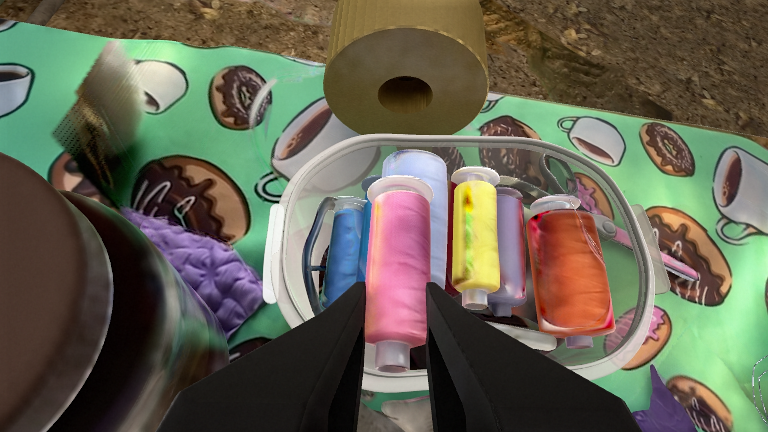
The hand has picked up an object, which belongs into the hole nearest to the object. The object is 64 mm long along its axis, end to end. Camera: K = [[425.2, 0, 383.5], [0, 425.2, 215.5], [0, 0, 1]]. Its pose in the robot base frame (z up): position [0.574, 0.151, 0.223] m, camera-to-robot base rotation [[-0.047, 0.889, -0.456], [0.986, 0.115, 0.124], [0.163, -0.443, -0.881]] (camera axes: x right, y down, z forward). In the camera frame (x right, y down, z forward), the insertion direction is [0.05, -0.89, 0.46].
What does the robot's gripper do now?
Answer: Swing the object's rear end 5° away from the camera, pivoting on its leading end. Shift the object 0.7 mm right and 16.9 mm away from the camera. Then guide it straight in.
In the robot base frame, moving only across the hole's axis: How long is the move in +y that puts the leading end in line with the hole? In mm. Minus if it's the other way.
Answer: 3.8
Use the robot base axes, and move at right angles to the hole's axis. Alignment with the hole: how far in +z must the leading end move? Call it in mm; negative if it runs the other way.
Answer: -16.5
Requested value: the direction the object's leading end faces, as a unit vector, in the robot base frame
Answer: [-1.00, 0.02, -0.09]
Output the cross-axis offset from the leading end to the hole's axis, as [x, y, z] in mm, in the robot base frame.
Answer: [0.0, 3.8, -16.5]
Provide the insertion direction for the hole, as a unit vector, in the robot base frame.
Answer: [-1.00, 0.00, 0.00]
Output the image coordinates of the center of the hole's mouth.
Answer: (405, 96)
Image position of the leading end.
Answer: (400, 193)
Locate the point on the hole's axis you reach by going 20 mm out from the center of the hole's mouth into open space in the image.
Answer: (404, 129)
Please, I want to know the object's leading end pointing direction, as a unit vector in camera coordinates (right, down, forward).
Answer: [0.05, -0.85, 0.53]
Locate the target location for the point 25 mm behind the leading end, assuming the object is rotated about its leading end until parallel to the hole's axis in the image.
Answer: (398, 255)
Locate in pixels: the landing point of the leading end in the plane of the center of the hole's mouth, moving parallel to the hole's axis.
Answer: (404, 69)
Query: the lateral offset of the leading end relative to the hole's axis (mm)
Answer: 16.9
